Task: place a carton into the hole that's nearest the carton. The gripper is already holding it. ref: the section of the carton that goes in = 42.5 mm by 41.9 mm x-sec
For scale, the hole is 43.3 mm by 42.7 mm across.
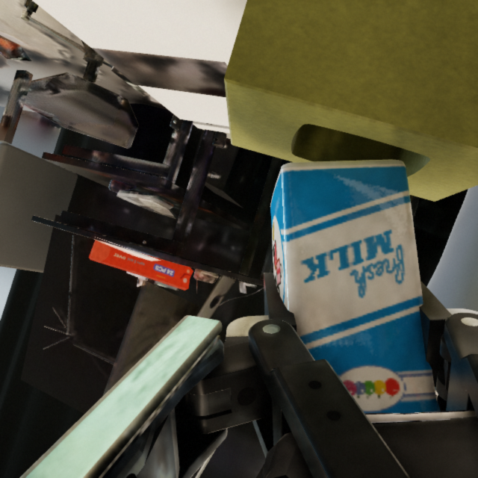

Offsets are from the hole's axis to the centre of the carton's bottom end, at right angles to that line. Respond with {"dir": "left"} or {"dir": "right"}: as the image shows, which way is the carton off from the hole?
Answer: {"dir": "left"}

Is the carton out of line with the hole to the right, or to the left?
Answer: left

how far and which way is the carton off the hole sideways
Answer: 5 mm left

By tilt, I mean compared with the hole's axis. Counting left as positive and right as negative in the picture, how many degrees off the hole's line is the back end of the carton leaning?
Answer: -19.5°

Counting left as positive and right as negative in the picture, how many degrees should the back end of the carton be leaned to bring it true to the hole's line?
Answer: 19.5°

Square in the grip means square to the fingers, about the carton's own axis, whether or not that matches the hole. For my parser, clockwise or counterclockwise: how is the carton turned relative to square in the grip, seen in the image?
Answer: clockwise

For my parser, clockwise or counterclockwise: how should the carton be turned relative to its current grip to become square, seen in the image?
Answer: counterclockwise

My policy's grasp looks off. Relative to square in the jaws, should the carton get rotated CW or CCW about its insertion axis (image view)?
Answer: CCW

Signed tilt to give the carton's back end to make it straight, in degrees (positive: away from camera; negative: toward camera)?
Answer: +8.1°
